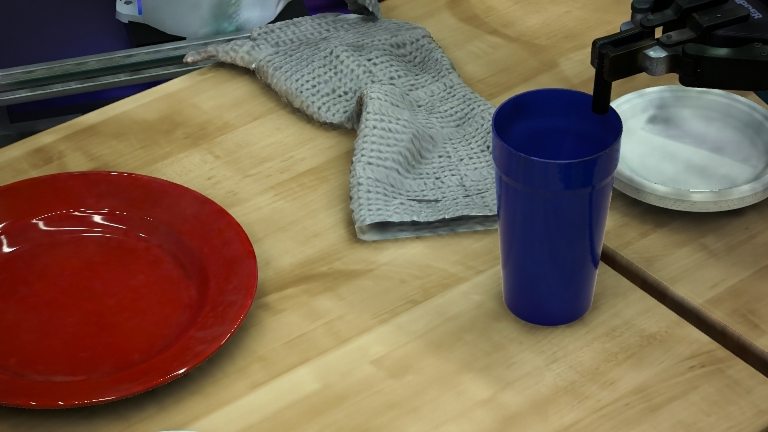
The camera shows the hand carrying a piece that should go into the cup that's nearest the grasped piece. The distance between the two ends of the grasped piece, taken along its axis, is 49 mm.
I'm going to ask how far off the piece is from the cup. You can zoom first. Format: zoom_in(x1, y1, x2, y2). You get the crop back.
zoom_in(418, 0, 768, 350)
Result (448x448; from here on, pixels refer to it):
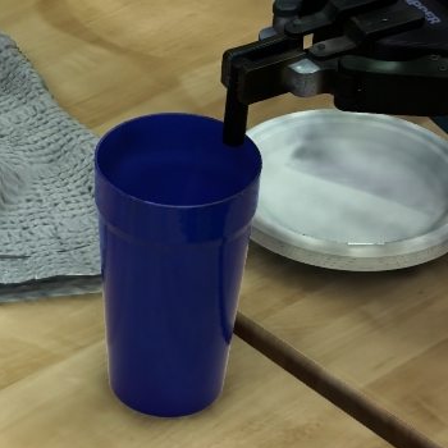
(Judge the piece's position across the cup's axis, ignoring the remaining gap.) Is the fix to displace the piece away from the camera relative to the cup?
No
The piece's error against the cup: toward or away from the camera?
Away
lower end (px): x=233, y=140
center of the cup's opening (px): x=178, y=158
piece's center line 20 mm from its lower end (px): x=236, y=108
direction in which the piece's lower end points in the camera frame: [-0.02, 0.79, 0.61]
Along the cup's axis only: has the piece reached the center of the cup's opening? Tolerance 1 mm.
yes
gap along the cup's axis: 0.07 cm
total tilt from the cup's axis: 2°
